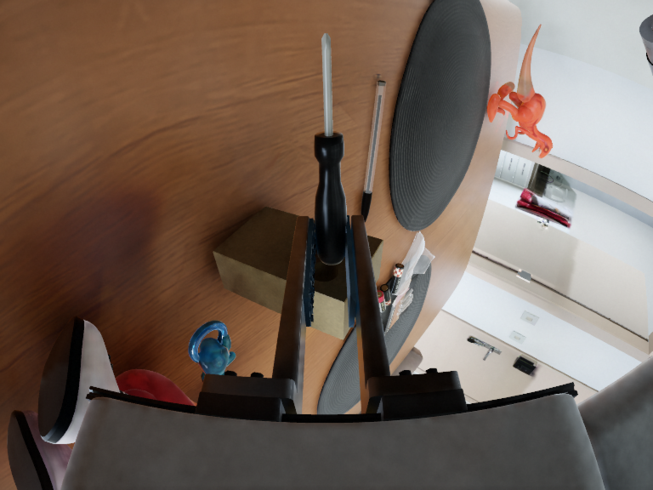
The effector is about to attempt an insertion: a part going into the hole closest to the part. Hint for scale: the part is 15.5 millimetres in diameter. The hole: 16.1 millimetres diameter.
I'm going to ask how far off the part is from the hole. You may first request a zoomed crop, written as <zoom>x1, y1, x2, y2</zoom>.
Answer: <zoom>240, 160, 400, 320</zoom>
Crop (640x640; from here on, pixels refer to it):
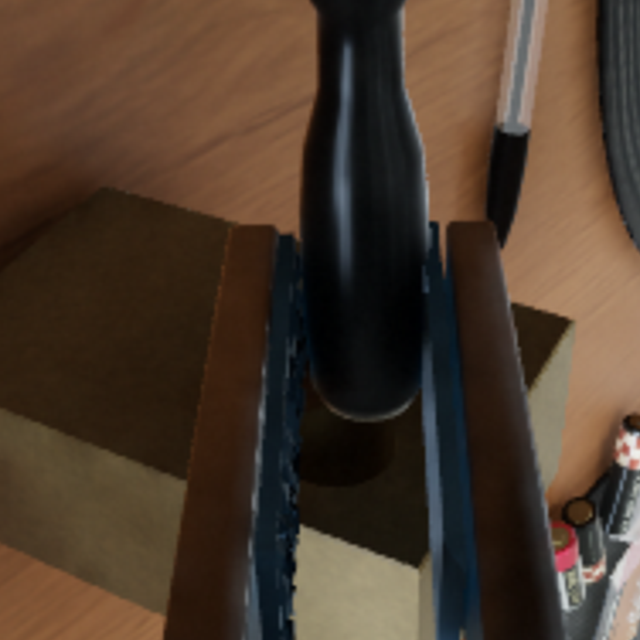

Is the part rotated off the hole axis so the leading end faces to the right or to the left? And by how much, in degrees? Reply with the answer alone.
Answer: 0.5 deg right

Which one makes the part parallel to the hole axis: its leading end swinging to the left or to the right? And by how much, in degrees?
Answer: 0.5 deg left

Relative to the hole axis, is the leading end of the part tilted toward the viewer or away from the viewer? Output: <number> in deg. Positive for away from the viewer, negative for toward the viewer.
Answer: -2.6

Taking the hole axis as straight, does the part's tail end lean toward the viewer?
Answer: No

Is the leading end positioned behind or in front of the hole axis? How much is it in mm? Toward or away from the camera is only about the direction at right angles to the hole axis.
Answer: 2.2 mm in front
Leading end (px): (368, 399)
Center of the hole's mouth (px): (337, 444)
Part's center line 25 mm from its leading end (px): (364, 234)
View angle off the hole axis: 46.5 deg
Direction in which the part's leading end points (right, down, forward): [0.03, 0.81, 0.59]
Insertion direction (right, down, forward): [0.02, 0.78, 0.63]
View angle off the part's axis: 51.1 deg
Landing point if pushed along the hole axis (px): (368, 455)
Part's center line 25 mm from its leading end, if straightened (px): (366, 239)
